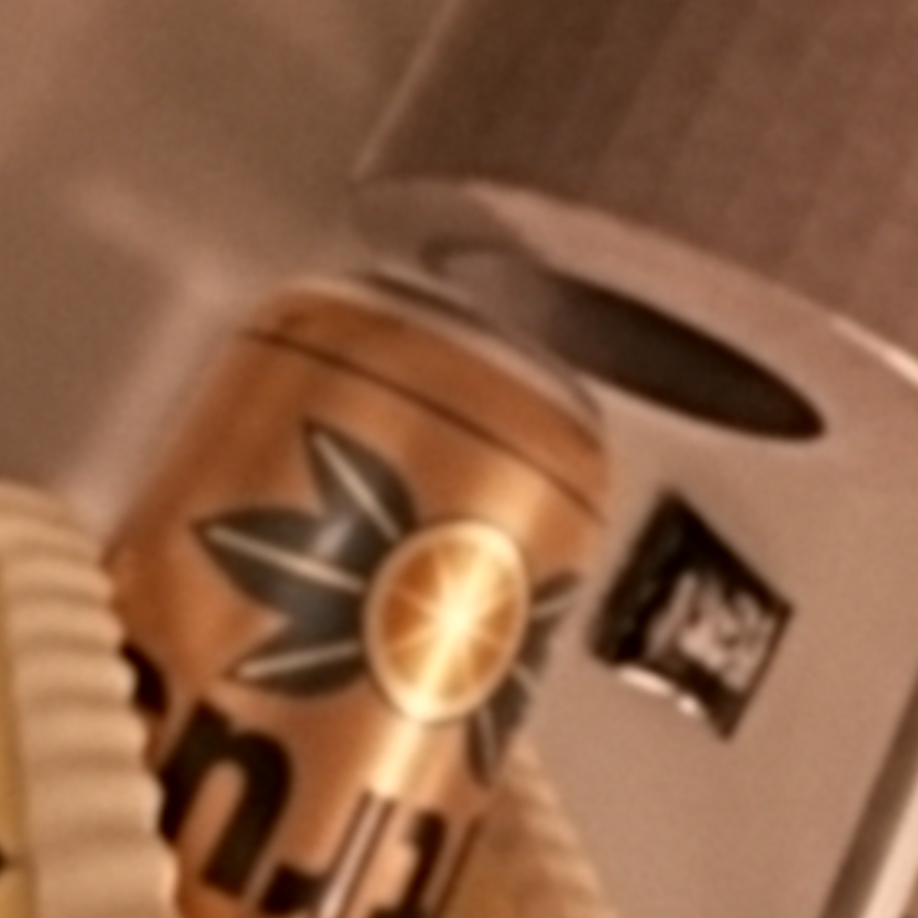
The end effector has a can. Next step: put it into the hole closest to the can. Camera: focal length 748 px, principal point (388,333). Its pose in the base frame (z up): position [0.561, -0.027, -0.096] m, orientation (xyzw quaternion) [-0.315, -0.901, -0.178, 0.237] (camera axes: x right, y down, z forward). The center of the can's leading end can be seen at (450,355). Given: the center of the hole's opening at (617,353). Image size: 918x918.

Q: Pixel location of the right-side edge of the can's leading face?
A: (602,426)

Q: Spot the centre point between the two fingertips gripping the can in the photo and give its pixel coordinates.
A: (262,593)

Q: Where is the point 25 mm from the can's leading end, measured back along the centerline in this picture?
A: (381,491)

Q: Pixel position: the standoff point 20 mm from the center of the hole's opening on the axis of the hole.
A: (566,458)

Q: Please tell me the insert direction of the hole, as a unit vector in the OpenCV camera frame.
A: [0.46, -0.88, 0.12]

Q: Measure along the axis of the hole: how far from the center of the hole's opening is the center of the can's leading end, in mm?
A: 14.1 mm

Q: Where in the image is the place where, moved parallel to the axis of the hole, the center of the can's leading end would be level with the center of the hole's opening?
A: (488,280)

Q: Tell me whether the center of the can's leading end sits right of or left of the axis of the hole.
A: left

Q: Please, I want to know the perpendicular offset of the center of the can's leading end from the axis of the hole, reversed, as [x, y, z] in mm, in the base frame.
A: [-8.2, 20.9, 12.1]

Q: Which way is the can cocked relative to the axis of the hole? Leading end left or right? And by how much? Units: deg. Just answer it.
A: 1.3° left

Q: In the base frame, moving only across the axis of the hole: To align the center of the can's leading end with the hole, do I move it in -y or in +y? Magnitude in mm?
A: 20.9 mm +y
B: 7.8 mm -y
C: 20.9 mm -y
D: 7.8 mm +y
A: A

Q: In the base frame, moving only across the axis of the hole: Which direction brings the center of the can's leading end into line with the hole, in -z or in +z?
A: +z

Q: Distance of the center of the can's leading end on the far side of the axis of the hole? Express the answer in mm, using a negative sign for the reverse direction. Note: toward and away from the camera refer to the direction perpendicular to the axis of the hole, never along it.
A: -7.2

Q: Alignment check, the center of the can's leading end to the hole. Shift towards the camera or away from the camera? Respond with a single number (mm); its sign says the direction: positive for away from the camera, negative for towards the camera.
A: +7.2

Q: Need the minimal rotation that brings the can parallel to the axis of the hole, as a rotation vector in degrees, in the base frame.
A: [-3, 6, 5]

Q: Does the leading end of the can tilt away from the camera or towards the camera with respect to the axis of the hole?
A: away

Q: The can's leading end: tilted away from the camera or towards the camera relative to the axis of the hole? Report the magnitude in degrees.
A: 8.4° away
